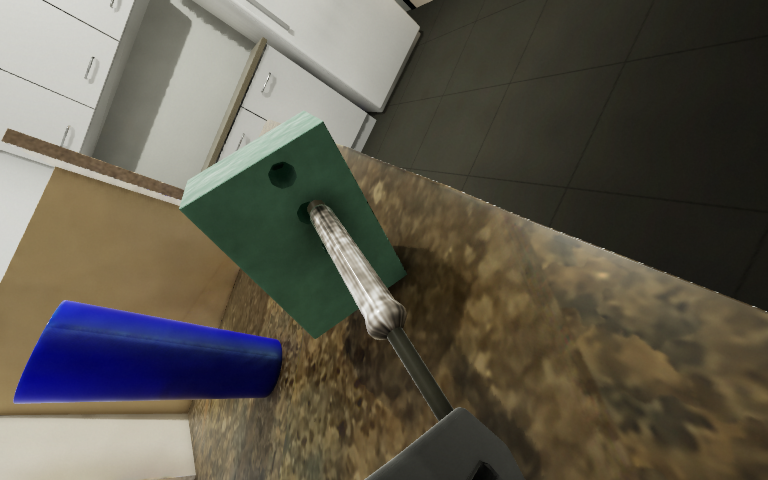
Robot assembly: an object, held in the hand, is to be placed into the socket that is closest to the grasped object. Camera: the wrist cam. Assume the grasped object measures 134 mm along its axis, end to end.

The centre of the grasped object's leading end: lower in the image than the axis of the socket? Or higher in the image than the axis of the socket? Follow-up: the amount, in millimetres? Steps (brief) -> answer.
Leading end at (315, 206), socket at (309, 213)
Gap along the axis ≈ 1.1 mm
Pushed straight in, it lands at (314, 205)
Its miss has a component of 6.7 px up in the image
Scale that way ≈ 2.02 px/mm
Offset = 6.7 / 2.02 = 3.3 mm
Answer: 3.3 mm higher

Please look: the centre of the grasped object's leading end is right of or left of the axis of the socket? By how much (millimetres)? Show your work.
Leading end at (315, 206), socket at (309, 213)
Gap along the axis ≈ 1.1 mm
Pushed straight in, it lands at (314, 205)
Its miss has a component of 6.1 px right
Scale that way ≈ 2.19 px/mm
Offset = 6.1 / 2.19 = 2.8 mm
Answer: 2.8 mm right

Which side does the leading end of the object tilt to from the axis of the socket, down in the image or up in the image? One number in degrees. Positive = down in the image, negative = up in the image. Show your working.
Leading end at (315, 206)
50 mm back along its center line: (362, 281)
If it were straight, that would be at (352, 261)
The difference has a component of 24.4 px down in the image
At about 2.43 px/mm, that's 24.4 / 2.43 = 10.0 mm
Its back end leans asin(10.0 / 50) = 12° that way, so its leading end points up in the image
Answer: -12
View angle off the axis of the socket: 25 degrees
